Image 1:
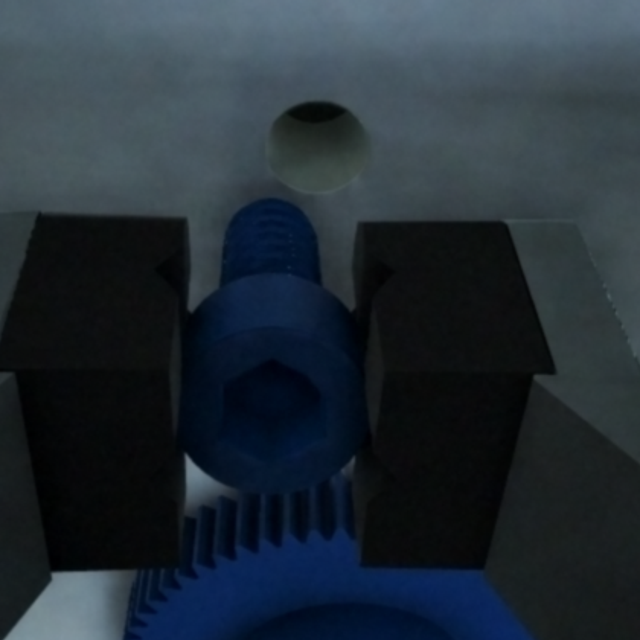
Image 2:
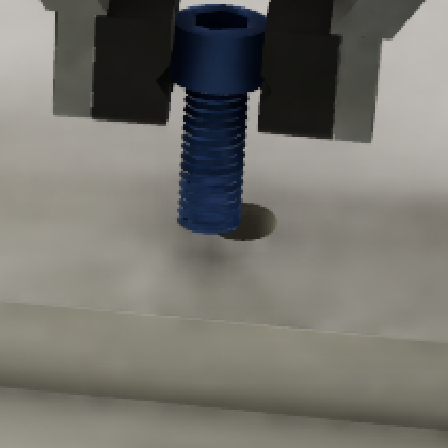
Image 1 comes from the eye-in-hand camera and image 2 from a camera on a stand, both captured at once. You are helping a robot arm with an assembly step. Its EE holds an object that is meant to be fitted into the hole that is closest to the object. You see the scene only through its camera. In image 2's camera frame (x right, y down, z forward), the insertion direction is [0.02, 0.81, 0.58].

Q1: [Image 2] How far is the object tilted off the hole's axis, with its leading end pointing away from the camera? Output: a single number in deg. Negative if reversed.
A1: -11
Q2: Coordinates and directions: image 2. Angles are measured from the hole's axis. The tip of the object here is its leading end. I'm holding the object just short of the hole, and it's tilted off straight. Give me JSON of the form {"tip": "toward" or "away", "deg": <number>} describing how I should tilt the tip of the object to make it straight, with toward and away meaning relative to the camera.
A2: {"tip": "away", "deg": 11}
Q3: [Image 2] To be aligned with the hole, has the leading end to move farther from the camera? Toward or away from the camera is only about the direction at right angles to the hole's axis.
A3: Yes
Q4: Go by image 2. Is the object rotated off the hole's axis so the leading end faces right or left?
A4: Left
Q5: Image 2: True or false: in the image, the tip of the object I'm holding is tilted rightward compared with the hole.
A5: False
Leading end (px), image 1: (270, 242)
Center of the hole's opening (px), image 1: (317, 149)
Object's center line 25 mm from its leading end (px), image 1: (272, 392)
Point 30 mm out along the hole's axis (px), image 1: (325, 382)
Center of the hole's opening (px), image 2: (241, 220)
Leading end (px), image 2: (208, 223)
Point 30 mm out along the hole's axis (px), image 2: (248, 21)
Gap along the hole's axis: 3.9 mm
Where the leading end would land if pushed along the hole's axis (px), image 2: (207, 249)
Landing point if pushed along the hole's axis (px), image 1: (271, 217)
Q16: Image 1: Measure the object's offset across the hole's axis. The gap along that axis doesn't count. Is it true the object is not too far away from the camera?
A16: No
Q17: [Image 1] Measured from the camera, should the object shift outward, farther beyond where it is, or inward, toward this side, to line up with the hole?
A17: Inward
